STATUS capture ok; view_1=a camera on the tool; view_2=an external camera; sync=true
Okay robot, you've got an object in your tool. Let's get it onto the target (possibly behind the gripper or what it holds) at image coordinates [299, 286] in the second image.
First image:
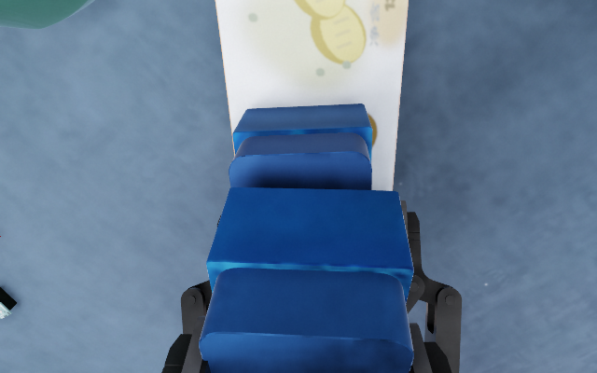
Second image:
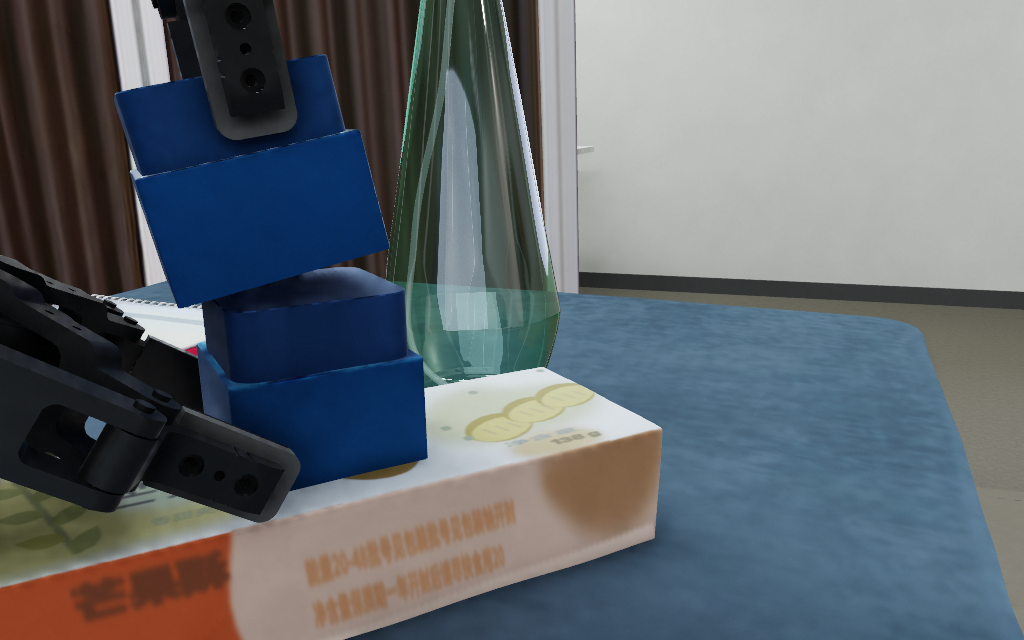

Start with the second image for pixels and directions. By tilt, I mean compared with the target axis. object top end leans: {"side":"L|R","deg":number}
{"side":"L","deg":11}
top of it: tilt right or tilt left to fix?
right
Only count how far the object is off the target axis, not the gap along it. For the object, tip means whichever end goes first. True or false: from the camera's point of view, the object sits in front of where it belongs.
True
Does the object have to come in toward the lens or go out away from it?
out
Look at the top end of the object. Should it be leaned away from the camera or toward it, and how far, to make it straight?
Away from the camera, 2 degrees
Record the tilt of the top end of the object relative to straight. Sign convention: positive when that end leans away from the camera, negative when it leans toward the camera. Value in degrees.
-2°
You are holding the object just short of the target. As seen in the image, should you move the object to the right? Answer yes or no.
Yes
